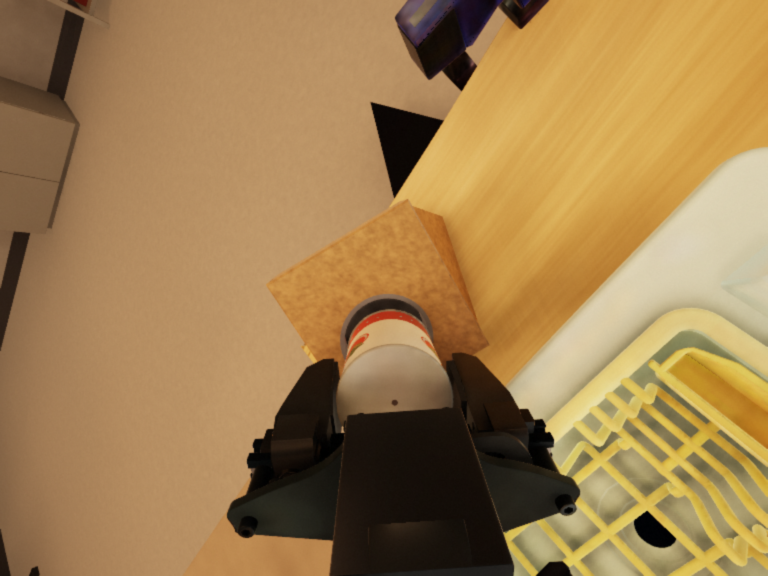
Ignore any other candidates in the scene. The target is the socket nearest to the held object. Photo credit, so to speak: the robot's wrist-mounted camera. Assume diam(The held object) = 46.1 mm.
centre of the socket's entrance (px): (387, 339)
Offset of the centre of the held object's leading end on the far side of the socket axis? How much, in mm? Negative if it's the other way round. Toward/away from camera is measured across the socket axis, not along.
+3
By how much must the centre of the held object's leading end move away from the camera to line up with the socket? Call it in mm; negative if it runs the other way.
-3
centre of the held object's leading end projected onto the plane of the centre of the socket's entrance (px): (388, 345)
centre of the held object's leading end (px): (390, 351)
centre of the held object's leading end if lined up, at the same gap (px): (389, 345)
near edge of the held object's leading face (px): (377, 311)
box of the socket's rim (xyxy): [344, 298, 428, 379]
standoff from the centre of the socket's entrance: 10 mm
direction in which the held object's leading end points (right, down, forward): [-0.01, -0.18, 0.98]
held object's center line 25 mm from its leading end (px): (391, 368)
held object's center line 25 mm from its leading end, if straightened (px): (396, 368)
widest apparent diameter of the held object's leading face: 86 px
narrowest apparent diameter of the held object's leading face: 82 px
